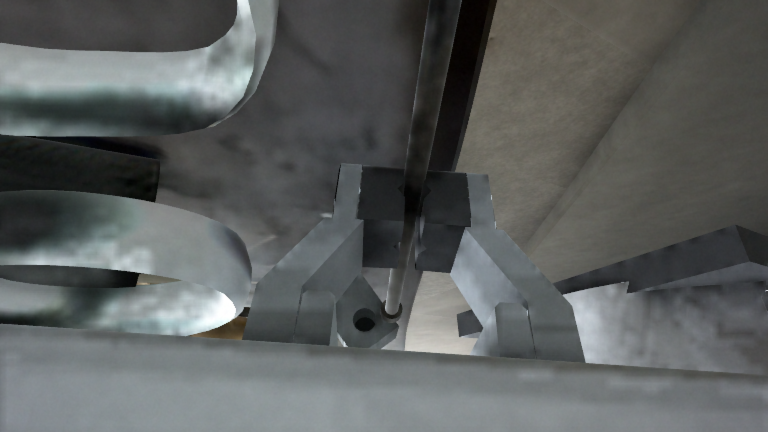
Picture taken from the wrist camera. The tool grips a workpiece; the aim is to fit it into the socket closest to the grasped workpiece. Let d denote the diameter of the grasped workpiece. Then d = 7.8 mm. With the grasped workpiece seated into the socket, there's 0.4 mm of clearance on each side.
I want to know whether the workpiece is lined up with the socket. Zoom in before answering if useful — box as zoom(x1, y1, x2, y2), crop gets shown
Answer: zoom(320, 230, 450, 360)
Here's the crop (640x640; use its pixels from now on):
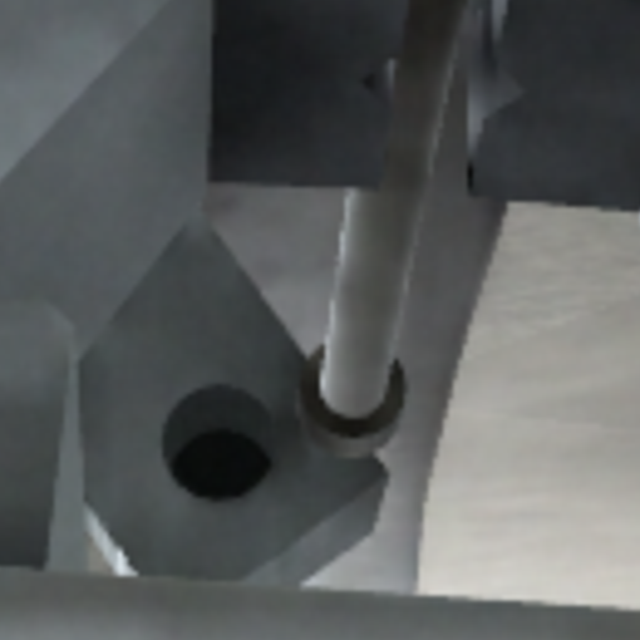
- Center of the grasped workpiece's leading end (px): (349, 407)
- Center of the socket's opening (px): (219, 442)
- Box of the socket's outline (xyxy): [160, 384, 277, 501]
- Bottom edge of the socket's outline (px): (217, 501)
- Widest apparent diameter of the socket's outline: 118 px
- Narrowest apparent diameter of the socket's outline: 113 px
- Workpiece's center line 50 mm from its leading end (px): (406, 83)
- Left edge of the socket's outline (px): (160, 441)
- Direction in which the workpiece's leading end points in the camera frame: [-0.05, 0.54, 0.84]
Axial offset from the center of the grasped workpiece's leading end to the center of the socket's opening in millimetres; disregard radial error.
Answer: Hard to tell from nearly end-on: probably 0 to 8 mm. A look from the side would help.
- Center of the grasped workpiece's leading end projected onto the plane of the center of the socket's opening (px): (347, 417)
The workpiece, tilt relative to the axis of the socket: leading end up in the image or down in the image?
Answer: Down
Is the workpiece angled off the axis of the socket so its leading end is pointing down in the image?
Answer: Yes
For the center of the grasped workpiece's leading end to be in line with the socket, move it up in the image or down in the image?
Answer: Down
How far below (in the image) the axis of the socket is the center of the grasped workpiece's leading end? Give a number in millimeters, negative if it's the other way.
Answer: -1.9
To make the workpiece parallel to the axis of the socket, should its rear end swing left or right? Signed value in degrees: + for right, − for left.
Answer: -1
